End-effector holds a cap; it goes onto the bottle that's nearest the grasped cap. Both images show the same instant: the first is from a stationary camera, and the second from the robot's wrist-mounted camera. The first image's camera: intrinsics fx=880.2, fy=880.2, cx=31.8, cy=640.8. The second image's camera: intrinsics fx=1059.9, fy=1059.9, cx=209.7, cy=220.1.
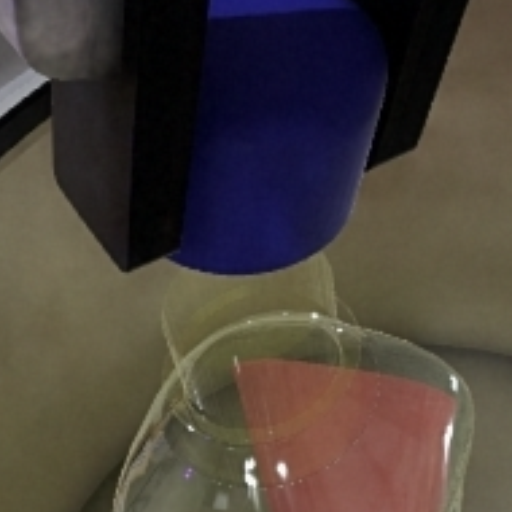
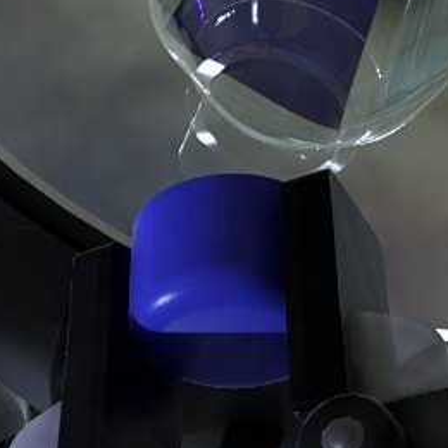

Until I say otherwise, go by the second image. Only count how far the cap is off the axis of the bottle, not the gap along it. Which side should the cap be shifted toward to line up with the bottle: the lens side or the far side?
the far side
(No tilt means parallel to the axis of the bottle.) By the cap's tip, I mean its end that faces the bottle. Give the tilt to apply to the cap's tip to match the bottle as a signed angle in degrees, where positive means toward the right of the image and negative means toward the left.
+16°
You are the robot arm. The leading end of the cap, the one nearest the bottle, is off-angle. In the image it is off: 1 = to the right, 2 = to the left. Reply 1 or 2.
2
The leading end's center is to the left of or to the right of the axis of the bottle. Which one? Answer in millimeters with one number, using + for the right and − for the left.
1
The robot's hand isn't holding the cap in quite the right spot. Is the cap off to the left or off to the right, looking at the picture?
It's off to the right.
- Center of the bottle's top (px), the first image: (244, 297)
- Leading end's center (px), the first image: (236, 188)
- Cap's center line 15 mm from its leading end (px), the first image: (252, 82)
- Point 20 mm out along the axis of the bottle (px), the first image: (219, 189)
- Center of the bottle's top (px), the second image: (250, 176)
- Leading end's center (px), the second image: (233, 236)
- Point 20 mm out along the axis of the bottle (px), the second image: (215, 267)
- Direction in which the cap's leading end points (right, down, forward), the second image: [0.01, -0.79, 0.61]
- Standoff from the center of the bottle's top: 16 mm
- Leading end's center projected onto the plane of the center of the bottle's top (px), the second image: (260, 162)
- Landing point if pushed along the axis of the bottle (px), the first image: (253, 275)
